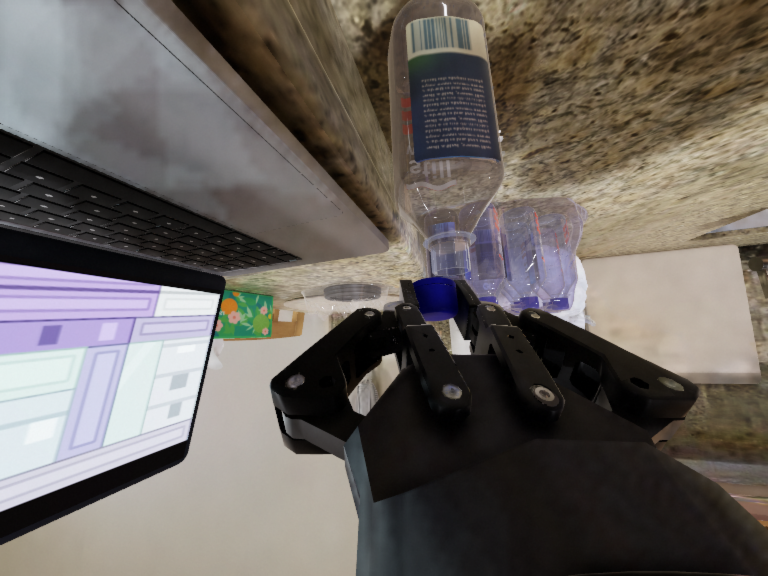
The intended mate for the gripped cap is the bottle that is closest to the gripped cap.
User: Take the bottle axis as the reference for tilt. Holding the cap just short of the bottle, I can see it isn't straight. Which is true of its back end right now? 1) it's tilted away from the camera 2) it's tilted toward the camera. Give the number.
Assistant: 2
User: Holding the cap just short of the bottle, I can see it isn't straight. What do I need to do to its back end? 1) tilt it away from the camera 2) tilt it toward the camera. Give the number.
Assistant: 1
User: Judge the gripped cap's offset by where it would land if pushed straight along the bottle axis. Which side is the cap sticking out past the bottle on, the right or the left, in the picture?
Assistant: left
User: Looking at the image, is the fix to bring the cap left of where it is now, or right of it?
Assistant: The fix is to bring it right.
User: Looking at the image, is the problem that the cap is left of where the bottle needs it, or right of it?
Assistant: It's left of it.
